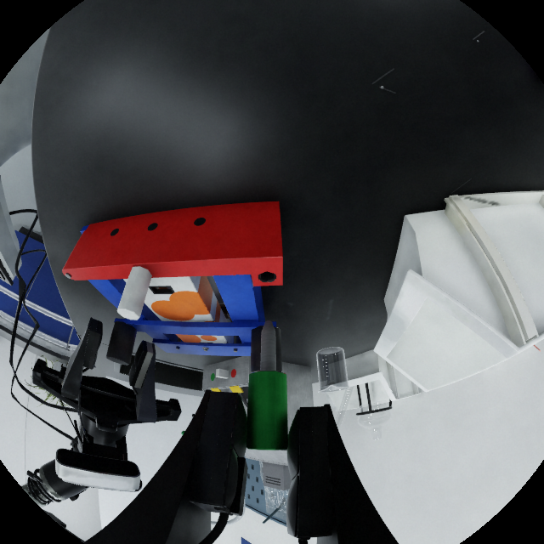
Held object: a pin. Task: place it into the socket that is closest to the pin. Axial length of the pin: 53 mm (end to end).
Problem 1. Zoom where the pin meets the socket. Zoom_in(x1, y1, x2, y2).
zoom_in(170, 200, 360, 390)
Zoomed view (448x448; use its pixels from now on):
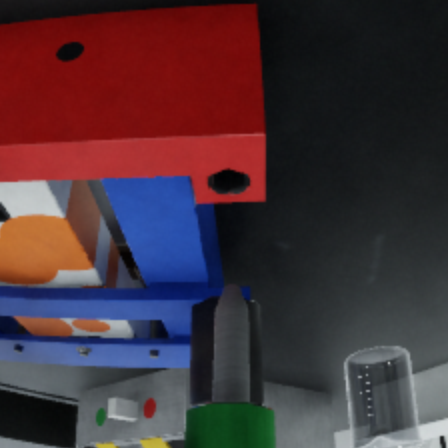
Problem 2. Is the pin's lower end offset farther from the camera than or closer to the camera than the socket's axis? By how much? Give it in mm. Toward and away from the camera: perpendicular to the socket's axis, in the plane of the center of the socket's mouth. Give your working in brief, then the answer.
Leading end at (232, 287), socket at (228, 183)
Gap along the axis ≈ 26.6 mm
Pushed straight in, it lands at (230, 170)
Its miss has a component of 12.4 px closer to the camera
Scale that way ≈ 2.71 px/mm
Offset = 12.4 / 2.71 = 4.6 mm
Final answer: 4.6 mm closer
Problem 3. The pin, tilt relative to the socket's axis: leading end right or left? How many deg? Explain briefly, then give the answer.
Leading end at (232, 287)
20 mm back along its center line: (231, 389)
If it were straight, that would be at (233, 393)
The difference has a component of 2.6 px left
At about 5.97 px/mm, that's 2.6 / 5.97 = 0.4 mm
Its tail end leans asin(0.4 / 20) = 1° that way, so its leading end points right
Final answer: 1° right
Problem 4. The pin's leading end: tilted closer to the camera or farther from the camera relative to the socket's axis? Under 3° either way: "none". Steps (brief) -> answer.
Leading end at (232, 287)
20 mm back along its center line: (231, 389)
If it were straight, that would be at (233, 393)
The difference has a component of 2.6 px closer to the camera
At about 1.26 px/mm, that's 2.6 / 1.26 = 2.1 mm
Its tail end leans asin(2.1 / 20) = 6° that way, so its leading end points farther from the camera
Final answer: farther
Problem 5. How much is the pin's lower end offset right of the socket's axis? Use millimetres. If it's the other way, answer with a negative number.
0.5
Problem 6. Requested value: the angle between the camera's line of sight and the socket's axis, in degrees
55
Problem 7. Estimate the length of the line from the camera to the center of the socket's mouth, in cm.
11.7 cm
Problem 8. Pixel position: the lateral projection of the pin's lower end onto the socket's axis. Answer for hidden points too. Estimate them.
(229, 296)
